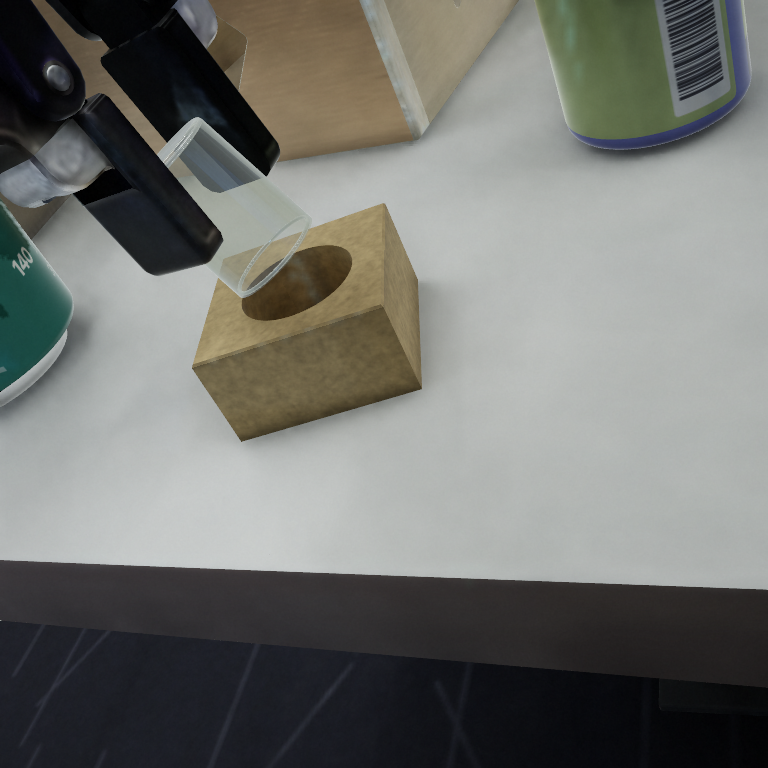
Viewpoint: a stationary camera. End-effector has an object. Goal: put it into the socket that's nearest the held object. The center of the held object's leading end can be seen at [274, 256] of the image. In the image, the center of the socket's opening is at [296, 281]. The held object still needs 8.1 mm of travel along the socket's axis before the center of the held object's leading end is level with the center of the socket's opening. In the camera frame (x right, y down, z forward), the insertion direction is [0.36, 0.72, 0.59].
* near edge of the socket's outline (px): [310, 307]
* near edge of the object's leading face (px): [279, 271]
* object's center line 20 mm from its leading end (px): [206, 195]
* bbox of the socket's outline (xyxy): [241, 245, 352, 320]
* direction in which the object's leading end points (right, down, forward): [0.69, 0.60, 0.42]
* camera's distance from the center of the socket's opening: 20.3 cm
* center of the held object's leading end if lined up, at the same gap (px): [281, 252]
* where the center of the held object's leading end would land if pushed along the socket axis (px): [290, 284]
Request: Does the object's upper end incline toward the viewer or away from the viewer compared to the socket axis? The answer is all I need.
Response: away
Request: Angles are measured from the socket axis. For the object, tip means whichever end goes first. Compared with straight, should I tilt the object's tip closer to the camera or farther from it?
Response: Farther from the camera.
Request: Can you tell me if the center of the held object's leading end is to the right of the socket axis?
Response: no
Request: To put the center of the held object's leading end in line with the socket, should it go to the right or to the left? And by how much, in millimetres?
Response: right, 1.6 mm
